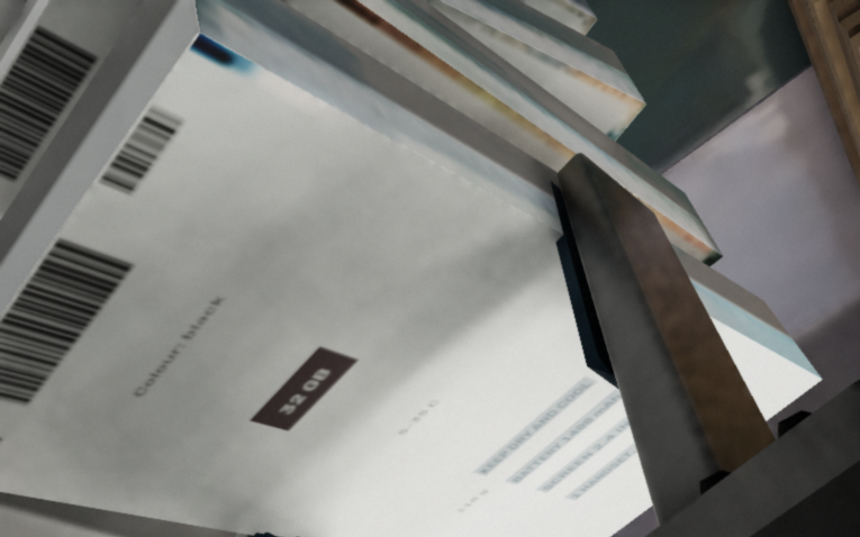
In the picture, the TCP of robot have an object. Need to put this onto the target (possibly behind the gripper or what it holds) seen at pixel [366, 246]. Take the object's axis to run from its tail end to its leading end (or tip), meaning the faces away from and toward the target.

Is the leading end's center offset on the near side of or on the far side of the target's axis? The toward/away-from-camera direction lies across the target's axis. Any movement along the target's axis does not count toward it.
Far side
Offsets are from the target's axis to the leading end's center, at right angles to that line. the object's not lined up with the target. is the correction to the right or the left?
to the left
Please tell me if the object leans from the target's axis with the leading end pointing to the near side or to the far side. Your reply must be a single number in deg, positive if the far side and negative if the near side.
-1
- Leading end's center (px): (407, 323)
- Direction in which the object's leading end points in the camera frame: [-0.27, -0.68, 0.68]
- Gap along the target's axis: 20.4 mm
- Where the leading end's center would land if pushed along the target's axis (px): (392, 255)
